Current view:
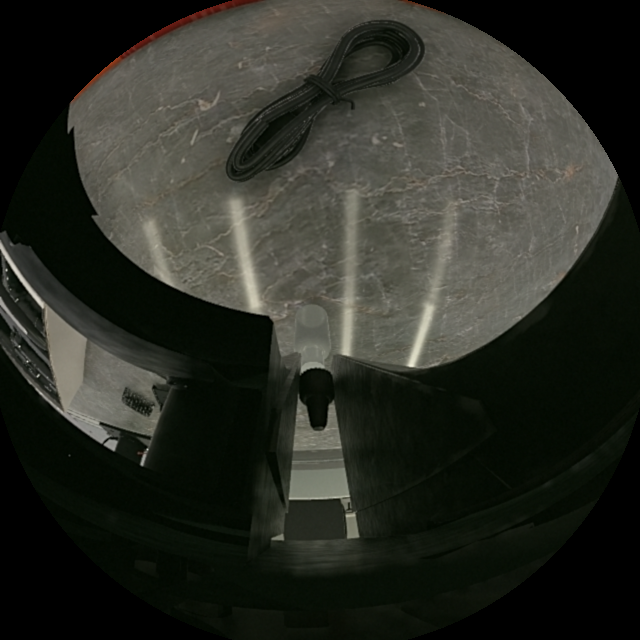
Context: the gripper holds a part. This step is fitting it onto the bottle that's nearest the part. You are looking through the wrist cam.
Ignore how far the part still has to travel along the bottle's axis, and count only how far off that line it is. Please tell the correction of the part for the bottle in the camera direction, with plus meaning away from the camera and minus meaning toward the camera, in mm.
+4.4 mm

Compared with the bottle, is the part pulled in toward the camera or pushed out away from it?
Pulled in

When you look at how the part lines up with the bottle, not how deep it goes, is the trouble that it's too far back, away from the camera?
No

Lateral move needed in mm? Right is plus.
-1.3 mm
